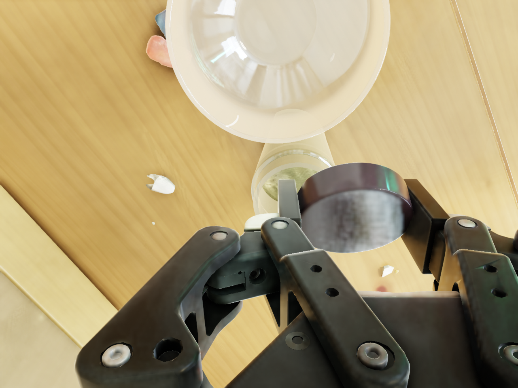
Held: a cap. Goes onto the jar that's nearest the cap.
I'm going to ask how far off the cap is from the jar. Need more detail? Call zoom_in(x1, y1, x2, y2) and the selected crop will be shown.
zoom_in(228, 40, 518, 330)
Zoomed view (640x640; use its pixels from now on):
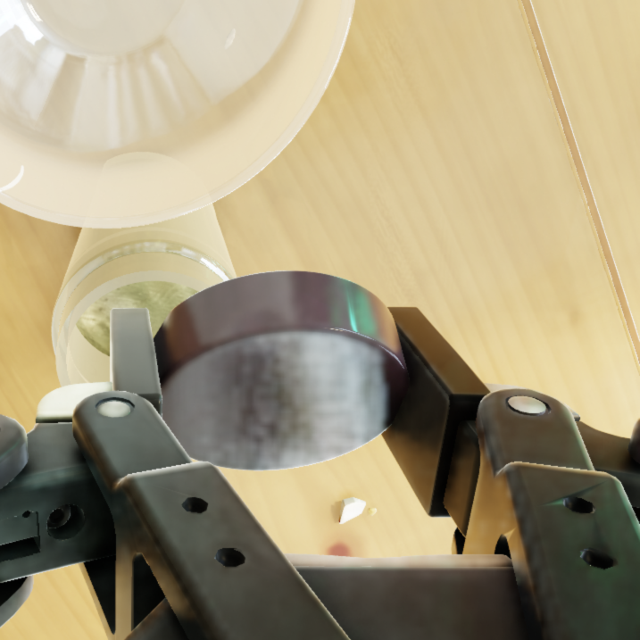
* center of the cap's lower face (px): (268, 352)
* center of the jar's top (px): (152, 360)
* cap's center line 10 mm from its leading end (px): (275, 398)
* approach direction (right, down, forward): [0.05, -0.44, 0.90]
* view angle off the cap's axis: 53°
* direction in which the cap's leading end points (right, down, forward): [0.02, -0.79, 0.62]
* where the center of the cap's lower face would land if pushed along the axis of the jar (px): (258, 324)
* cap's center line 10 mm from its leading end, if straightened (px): (277, 379)
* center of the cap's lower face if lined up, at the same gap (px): (155, 391)

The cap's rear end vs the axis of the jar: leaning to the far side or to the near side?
far side

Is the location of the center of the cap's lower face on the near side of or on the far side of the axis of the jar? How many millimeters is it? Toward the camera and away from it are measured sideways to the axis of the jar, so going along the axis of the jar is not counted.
3.2 mm to the near side

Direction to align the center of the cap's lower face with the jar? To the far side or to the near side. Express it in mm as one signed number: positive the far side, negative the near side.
3.2
